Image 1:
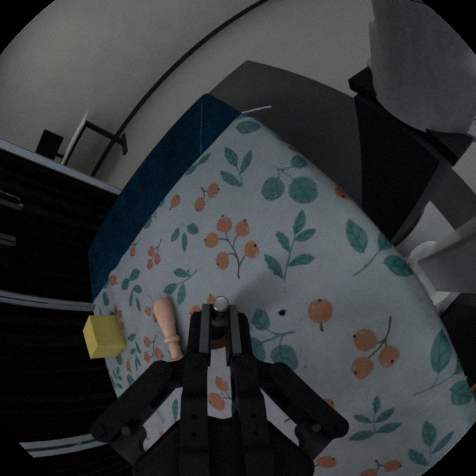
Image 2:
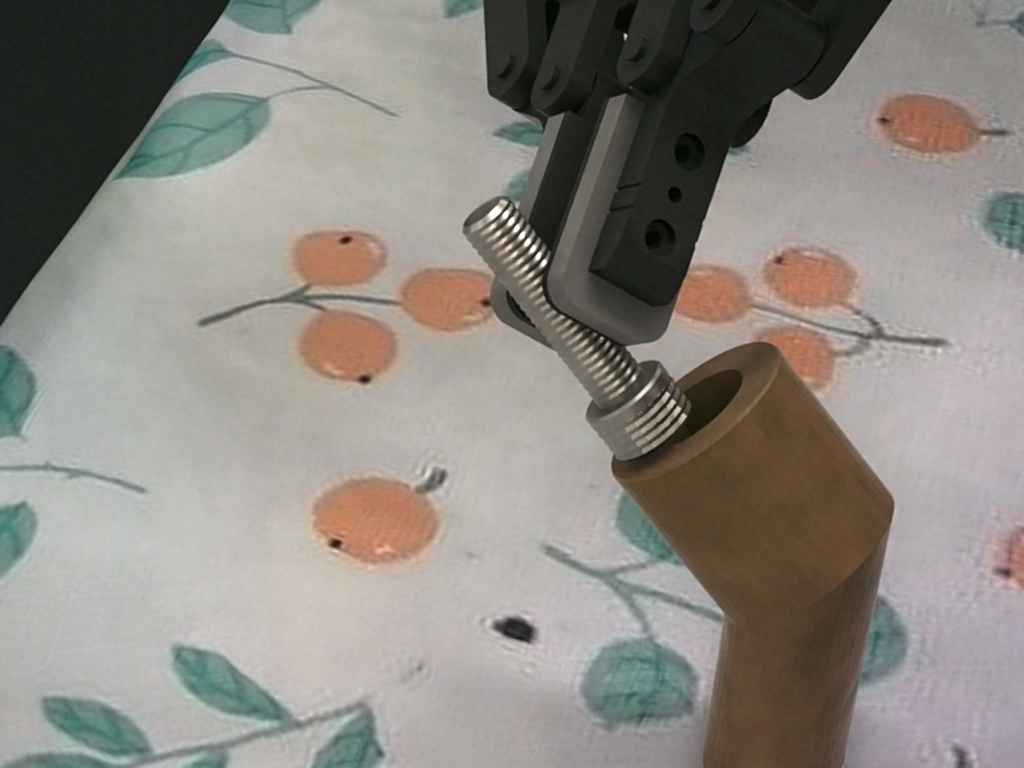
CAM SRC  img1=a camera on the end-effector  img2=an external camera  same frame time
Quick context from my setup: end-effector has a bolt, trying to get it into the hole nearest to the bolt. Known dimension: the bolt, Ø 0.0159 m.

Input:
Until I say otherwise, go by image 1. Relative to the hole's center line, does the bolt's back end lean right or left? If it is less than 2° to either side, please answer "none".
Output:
none

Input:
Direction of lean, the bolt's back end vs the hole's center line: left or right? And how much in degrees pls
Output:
left, 1.0°

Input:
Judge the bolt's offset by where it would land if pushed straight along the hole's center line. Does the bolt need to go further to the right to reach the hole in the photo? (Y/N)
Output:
N

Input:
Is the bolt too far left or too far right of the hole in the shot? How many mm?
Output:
Right, 2.2 mm

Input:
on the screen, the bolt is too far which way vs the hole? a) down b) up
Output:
b

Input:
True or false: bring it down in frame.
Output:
True

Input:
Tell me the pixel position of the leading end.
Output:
x=216, y=318

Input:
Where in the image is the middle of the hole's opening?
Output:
x=213, y=327

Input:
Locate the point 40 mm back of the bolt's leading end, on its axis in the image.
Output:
x=219, y=307

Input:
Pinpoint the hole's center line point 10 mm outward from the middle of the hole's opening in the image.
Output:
x=214, y=325

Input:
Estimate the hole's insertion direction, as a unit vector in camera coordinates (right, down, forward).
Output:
[-0.16, 0.53, 0.83]

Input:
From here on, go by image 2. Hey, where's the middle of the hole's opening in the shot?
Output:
x=693, y=409

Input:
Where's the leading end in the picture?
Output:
x=656, y=433

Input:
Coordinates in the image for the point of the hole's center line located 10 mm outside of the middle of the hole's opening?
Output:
x=658, y=366

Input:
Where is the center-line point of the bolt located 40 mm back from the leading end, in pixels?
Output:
x=516, y=254

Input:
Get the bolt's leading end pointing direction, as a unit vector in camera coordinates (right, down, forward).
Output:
[0.59, 0.74, 0.30]

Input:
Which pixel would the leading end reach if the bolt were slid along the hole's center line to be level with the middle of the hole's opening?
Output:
x=661, y=439

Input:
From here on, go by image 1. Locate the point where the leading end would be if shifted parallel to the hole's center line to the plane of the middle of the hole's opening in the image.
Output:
x=216, y=318

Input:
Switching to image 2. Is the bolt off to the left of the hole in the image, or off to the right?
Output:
It's off to the left.

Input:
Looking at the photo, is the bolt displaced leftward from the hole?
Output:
Yes

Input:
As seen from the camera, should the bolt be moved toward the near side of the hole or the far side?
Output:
far

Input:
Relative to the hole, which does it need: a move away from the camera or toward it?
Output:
away
